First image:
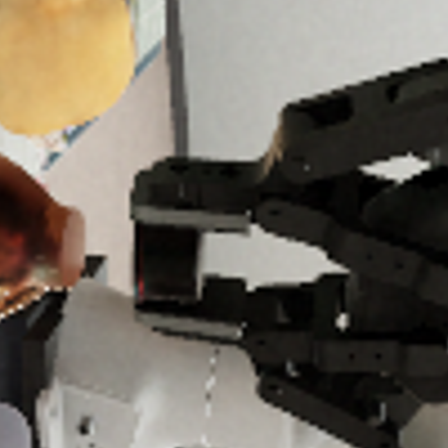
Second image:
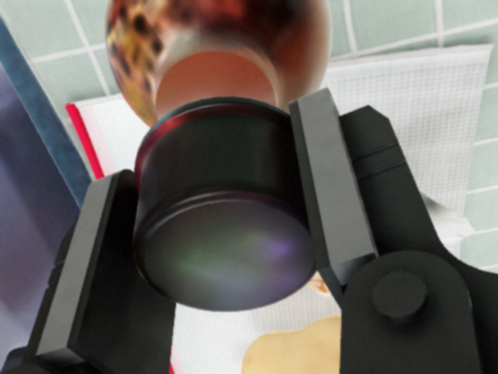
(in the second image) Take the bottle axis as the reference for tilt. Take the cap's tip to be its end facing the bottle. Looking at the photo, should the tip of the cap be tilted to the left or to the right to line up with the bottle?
To the right.

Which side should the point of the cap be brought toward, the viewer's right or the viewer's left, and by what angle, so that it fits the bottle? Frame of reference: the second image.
The viewer's right, 2°

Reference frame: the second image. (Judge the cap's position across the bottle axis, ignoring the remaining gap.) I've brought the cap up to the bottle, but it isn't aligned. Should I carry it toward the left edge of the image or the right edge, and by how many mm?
The left edge, 3 mm

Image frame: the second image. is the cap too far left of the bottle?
no

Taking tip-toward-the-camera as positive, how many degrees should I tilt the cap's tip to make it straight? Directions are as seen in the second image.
-7 degrees

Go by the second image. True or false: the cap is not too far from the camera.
False
